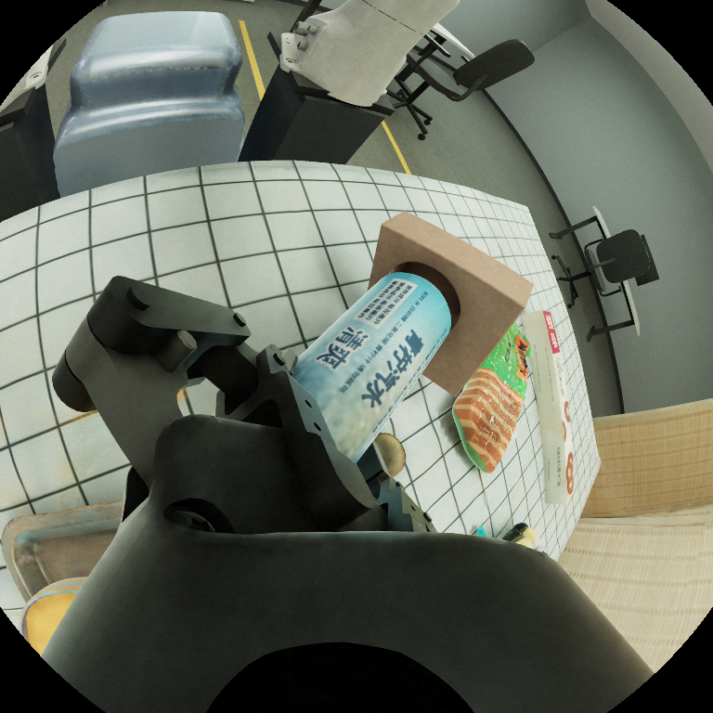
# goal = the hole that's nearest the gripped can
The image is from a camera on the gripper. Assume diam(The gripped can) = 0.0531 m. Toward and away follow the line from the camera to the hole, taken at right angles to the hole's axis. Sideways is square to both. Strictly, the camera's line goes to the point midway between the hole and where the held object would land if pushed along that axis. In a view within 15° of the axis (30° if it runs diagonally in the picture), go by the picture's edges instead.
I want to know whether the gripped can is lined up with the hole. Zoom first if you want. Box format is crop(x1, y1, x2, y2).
crop(260, 190, 500, 430)
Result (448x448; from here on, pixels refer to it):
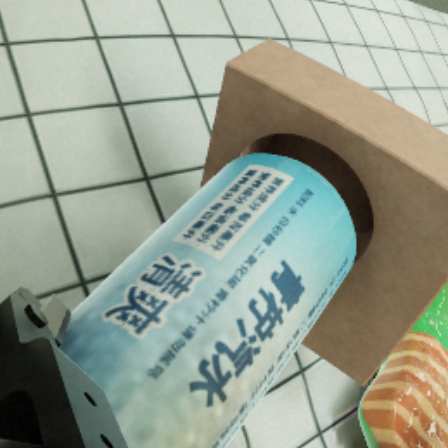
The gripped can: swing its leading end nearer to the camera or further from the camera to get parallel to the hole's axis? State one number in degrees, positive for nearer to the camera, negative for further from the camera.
-2
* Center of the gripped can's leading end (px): (289,216)
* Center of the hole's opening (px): (300,206)
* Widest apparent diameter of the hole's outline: 158 px
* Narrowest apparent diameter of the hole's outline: 115 px
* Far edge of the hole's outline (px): (264,244)
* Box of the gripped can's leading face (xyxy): [228, 152, 355, 273]
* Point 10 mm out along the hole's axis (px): (286,220)
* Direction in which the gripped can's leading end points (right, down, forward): [0.59, -0.65, 0.49]
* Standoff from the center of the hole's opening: 7.9 mm
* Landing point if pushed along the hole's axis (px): (300,204)
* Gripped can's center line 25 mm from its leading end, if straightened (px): (250,257)
